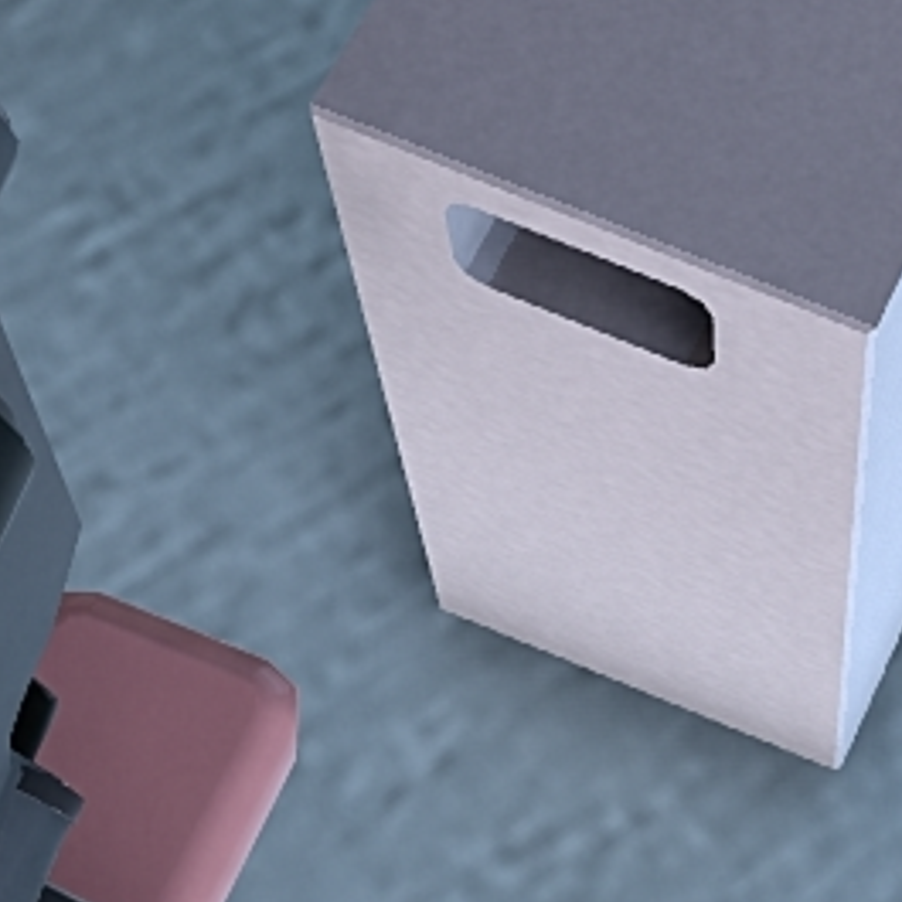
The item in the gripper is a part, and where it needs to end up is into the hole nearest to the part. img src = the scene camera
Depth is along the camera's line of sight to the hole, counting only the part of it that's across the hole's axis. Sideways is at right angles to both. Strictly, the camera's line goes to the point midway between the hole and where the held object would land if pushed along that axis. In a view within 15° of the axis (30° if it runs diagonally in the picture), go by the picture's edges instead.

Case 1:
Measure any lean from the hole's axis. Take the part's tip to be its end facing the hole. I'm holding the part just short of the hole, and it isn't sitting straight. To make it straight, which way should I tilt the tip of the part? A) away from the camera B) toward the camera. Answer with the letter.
B
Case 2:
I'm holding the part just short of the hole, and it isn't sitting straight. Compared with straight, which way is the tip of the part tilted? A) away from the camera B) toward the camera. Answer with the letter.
A
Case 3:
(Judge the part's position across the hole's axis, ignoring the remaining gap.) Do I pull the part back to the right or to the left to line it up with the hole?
right
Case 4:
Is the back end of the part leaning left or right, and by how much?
Right, 1.6°
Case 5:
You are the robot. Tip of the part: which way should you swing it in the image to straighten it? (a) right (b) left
a
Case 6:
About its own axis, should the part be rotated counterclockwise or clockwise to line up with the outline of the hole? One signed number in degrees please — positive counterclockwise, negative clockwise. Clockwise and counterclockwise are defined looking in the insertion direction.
7.3
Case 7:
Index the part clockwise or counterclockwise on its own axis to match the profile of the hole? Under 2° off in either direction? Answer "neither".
Counterclockwise
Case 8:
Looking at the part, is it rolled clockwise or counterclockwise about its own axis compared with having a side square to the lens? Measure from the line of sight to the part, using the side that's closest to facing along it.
Counterclockwise
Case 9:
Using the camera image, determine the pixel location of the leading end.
[187, 643]
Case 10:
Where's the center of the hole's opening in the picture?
[580, 287]
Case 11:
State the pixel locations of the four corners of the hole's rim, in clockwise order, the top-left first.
[440, 194], [712, 302], [715, 377], [456, 274]
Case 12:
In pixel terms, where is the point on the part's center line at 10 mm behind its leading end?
[106, 793]
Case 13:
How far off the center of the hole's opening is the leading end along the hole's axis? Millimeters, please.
31.3 mm
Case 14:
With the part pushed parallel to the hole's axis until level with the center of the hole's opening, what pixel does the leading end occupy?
[430, 218]
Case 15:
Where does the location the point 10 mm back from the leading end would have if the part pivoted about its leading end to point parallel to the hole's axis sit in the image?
[101, 793]
